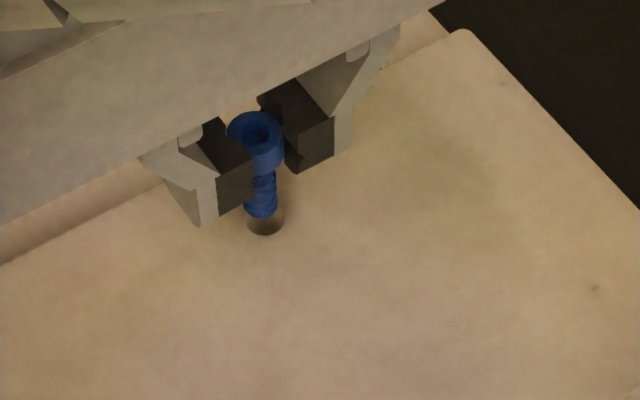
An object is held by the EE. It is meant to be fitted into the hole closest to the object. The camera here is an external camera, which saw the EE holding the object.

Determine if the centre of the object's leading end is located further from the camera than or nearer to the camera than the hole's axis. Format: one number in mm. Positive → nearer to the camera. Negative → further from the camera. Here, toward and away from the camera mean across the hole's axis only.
-2.5

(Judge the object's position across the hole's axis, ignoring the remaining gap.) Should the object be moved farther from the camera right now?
No

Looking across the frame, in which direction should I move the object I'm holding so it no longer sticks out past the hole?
To the right.

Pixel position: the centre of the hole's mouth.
(264, 218)

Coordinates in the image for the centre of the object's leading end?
(260, 204)

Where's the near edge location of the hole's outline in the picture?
(266, 234)

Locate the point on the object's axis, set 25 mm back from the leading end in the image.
(253, 141)

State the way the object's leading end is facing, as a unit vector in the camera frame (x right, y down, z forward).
[0.03, 0.57, 0.82]

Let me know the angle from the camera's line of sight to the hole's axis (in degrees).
34°

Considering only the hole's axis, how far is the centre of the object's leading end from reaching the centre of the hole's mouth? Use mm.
2.2 mm

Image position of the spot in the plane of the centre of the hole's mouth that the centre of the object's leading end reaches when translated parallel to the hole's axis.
(260, 210)
